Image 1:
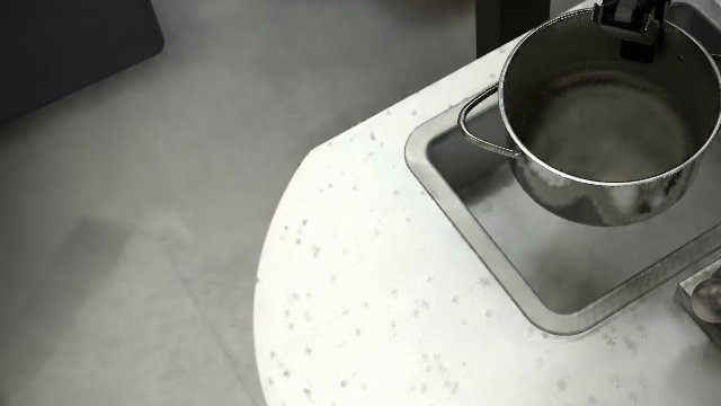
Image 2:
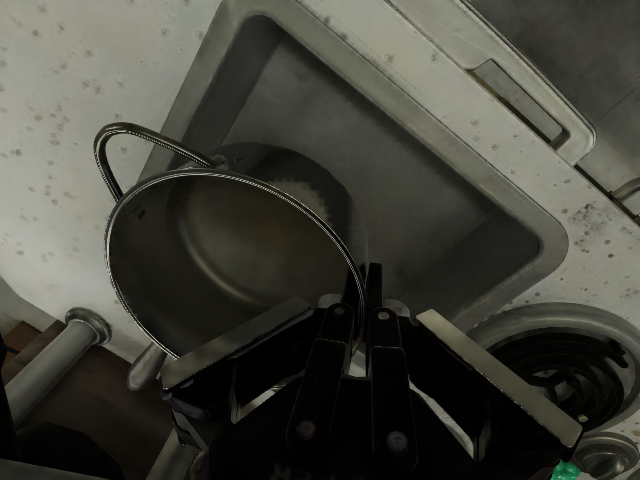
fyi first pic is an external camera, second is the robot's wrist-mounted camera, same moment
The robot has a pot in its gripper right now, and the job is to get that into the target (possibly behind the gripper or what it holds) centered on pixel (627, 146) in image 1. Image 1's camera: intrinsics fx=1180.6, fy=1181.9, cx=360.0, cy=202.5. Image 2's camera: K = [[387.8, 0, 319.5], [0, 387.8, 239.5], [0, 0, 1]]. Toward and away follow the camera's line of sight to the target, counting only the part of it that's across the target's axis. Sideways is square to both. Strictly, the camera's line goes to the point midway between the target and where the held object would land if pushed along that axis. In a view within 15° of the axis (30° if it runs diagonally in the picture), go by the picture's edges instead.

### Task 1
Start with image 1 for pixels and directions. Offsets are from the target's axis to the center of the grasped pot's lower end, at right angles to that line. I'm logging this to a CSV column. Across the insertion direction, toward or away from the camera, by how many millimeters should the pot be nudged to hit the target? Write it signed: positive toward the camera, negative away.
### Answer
-29.9

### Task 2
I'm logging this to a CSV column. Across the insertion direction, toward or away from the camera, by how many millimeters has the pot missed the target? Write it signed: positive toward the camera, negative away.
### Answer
29.9

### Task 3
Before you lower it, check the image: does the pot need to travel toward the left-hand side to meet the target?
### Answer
No
